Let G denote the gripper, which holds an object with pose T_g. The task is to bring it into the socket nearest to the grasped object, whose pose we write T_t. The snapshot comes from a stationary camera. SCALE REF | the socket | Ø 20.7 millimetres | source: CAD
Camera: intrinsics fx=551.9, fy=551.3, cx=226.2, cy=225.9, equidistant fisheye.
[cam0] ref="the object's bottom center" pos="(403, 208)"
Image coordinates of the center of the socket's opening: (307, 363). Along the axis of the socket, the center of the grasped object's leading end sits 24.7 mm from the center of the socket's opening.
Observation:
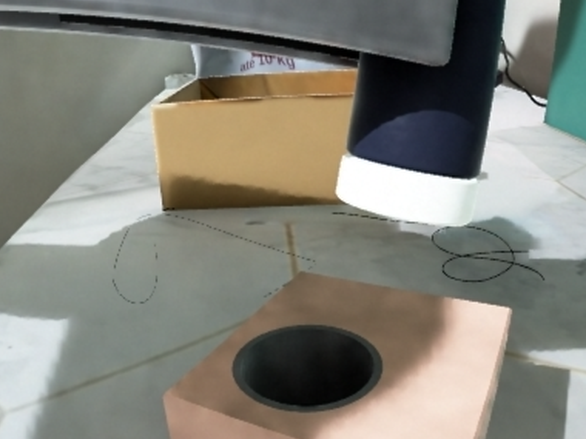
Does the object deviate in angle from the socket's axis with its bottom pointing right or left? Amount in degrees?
Left, 10°
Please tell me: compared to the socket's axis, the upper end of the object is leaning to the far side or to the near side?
Far side
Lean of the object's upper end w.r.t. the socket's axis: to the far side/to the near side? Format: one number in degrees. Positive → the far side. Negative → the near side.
9
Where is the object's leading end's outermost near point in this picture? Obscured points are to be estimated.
(412, 222)
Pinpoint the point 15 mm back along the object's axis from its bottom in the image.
(422, 100)
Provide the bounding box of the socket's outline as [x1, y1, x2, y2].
[241, 328, 373, 406]
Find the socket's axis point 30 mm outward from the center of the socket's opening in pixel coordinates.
(303, 176)
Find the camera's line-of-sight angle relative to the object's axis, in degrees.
81°
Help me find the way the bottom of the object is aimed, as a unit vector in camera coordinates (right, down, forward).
[-0.14, 0.96, 0.24]
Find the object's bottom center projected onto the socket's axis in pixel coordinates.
(304, 214)
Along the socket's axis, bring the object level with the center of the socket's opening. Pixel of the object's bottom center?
(394, 356)
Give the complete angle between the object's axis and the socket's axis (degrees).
14°
